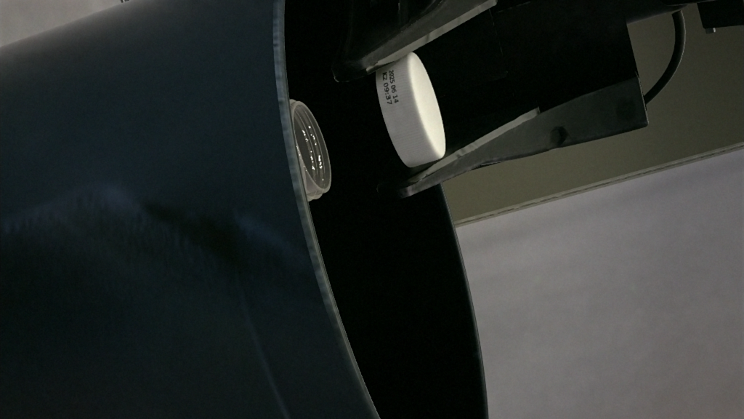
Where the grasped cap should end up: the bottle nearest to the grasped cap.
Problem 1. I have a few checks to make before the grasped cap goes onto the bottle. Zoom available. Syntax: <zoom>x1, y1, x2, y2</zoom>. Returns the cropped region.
<zoom>260, 0, 510, 250</zoom>
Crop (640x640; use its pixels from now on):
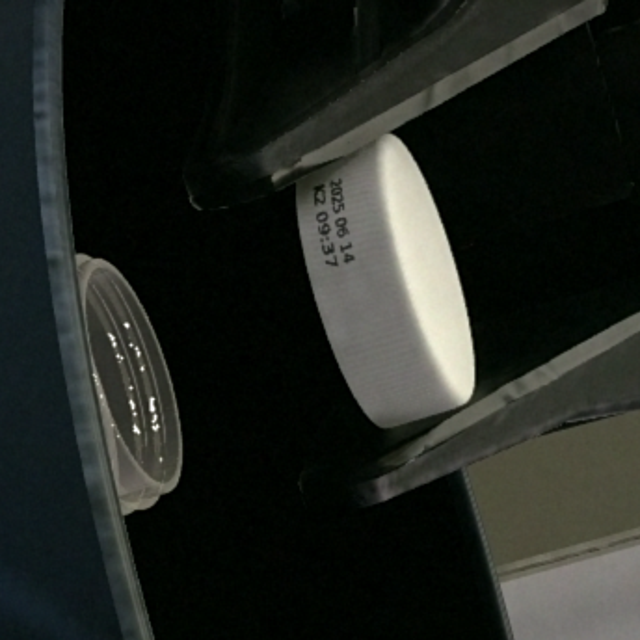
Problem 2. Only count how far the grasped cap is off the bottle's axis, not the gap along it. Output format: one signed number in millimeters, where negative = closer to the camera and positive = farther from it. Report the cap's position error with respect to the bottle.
4.5
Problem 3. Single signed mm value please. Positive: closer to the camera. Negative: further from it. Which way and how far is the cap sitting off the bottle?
-4.5
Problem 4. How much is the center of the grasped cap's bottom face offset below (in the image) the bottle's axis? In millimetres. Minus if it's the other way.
-2.1
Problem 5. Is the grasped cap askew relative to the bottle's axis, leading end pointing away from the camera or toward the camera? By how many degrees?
2 degrees away
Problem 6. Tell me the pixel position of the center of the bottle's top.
(134, 375)
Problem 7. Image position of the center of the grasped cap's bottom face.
(347, 292)
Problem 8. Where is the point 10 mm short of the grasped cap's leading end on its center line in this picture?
(414, 272)
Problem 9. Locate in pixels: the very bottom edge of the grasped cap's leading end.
(387, 428)
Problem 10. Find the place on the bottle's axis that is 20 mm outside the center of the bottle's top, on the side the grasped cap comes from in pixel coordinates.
(265, 334)
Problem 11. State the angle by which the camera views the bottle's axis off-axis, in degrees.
73
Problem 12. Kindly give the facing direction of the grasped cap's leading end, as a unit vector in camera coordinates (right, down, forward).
[-0.93, 0.25, 0.28]
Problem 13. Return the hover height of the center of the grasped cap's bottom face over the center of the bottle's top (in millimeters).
32.1
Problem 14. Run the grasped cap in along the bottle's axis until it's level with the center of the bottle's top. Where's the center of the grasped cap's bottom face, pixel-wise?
(138, 358)
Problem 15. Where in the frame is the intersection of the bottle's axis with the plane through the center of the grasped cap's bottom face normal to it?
(345, 308)
